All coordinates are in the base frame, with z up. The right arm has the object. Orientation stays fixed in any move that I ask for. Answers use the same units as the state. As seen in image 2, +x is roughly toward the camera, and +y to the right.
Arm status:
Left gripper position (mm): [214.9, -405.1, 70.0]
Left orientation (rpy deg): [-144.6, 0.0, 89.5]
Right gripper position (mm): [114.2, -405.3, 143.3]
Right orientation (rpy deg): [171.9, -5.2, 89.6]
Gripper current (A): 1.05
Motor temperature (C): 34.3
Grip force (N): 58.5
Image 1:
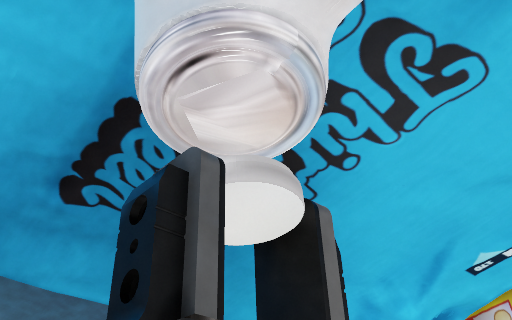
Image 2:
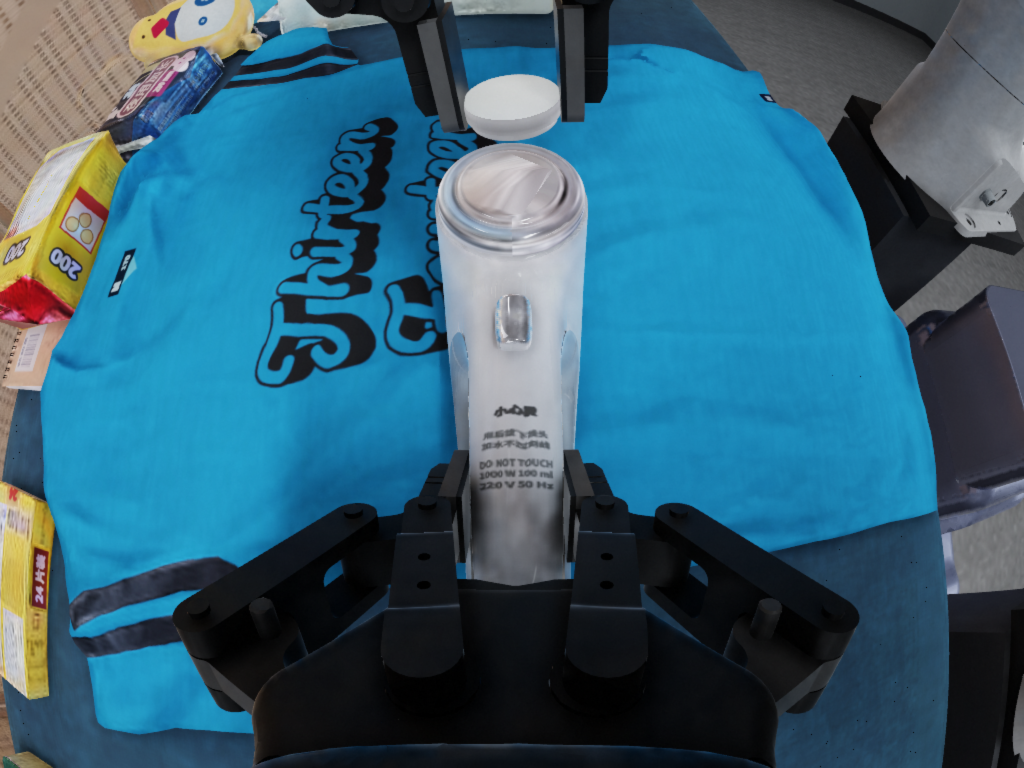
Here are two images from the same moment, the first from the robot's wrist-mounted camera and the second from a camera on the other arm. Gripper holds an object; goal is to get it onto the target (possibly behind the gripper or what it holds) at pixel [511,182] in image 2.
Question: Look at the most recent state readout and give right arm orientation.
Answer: [171.9, -5.2, 89.6]
